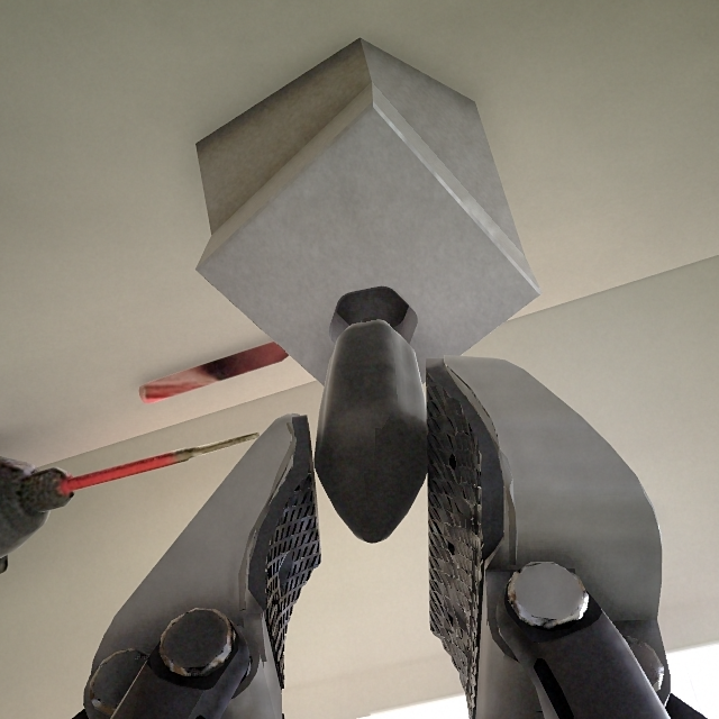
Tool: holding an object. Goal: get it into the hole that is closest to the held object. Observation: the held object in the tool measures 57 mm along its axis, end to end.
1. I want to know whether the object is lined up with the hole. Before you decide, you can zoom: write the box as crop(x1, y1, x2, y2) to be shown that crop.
crop(220, 210, 580, 570)
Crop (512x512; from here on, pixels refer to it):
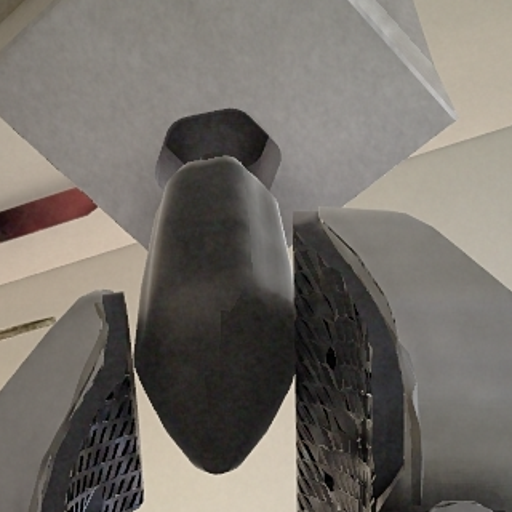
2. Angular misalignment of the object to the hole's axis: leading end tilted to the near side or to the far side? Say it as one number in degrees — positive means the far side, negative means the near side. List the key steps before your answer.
If it were straight, the object would be seen about 27° from end-on
It's seen about 32° from end-on
Its rear end leans 32 - 27 = 5° to the far side, so its leading end points to the near side
So: -5
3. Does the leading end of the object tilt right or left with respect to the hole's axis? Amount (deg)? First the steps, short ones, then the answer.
Leading end at [215, 167]
50 mm back along its center line: [217, 415]
If it were straight, that would be at [219, 383]
The difference has a component of 3.2 px left
At about 9.41 px/mm, that's 3.2 / 9.41 = 0.3 mm
Its rear end leans asin(0.3 / 50) = 0° that way
So: 0°
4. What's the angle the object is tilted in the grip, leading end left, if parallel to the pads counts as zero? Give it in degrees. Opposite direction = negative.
-1
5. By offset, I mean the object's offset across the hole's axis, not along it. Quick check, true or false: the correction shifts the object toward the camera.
False
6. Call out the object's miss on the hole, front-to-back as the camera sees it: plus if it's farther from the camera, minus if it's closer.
-3.0 mm
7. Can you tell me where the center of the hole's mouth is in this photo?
[217, 165]
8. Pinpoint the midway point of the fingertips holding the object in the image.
[212, 300]
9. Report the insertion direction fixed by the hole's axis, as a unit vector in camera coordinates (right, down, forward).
[0.00, -0.49, 0.87]
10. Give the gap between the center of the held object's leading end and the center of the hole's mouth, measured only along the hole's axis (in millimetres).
6.6 mm
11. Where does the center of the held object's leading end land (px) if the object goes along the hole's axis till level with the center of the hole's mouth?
[215, 147]
